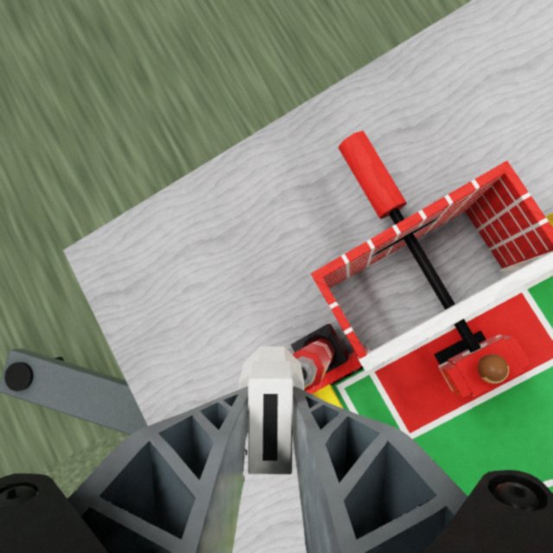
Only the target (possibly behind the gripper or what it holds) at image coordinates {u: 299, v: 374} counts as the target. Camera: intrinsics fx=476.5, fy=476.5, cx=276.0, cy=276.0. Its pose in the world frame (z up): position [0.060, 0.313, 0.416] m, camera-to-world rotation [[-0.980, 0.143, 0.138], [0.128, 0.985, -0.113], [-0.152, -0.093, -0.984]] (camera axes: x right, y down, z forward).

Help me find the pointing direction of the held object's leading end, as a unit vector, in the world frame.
[0.13, -0.19, -0.97]

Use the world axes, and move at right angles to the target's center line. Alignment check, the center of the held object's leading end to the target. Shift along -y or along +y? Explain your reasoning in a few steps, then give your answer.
Move right ≈ 7.5 mm, along [-0.99, 0.13, 0.00]
Move toward the bottom of the picture ≈ 0.2 mm, along [0.13, 0.99, 0.00]
y: 7.5 × 0.13 + 0.2 × 0.99 = 1.2 mm
Answer: +y

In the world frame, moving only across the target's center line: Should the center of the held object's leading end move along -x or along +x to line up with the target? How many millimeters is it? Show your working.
Move right ≈ 7.5 mm, along [-0.99, 0.13, 0.00]
Move toward the bottom of the picture ≈ 0.2 mm, along [0.13, 0.99, 0.00]
x: 7.5 × -0.99 + 0.2 × 0.13 = -7.4 mm
Answer: -x, 7.4 mm

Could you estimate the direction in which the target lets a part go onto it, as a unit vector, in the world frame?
[0.00, 0.00, -1.00]

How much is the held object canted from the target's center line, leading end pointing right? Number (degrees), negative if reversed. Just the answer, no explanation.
-9

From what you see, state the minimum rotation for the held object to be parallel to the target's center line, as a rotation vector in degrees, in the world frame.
[11, 7, 0]

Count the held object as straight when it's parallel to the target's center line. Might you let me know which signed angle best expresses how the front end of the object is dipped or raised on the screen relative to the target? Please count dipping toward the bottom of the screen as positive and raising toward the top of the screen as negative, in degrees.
-10°

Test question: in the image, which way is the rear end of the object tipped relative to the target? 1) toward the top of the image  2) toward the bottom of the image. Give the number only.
2
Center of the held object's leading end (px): [272, 374]
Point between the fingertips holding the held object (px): [271, 394]
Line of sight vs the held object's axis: 16 deg
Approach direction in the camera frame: [0.15, 0.09, 0.98]
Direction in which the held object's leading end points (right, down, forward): [0.00, -0.08, 1.00]
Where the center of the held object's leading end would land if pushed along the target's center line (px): [273, 373]
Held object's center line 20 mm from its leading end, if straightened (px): [258, 383]
